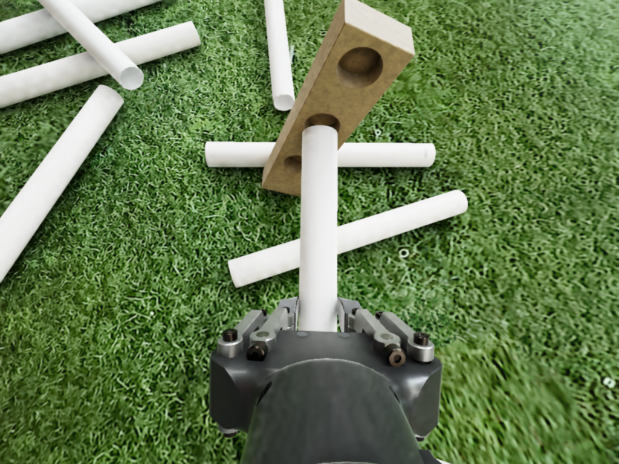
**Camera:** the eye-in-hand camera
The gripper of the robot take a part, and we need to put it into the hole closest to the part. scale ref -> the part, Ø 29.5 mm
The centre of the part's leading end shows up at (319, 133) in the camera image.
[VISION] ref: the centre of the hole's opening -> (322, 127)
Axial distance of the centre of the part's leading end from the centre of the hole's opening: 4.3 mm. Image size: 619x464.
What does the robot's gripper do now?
Swing the part's tail end 14 degrees nearer to the camera, pivoting on its leading end. Shift the part 2 mm to the right and 3 mm nearer to the camera. Then push it straight in.

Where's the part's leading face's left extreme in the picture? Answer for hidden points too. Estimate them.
(302, 133)

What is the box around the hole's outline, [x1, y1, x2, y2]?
[304, 113, 340, 139]

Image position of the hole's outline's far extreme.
(321, 139)

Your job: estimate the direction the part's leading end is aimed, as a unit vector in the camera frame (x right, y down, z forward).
[0.02, -0.99, 0.14]

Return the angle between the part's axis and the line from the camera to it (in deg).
63 degrees

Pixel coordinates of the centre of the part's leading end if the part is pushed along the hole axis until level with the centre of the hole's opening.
(319, 129)

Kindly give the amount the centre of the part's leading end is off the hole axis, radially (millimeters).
4 mm
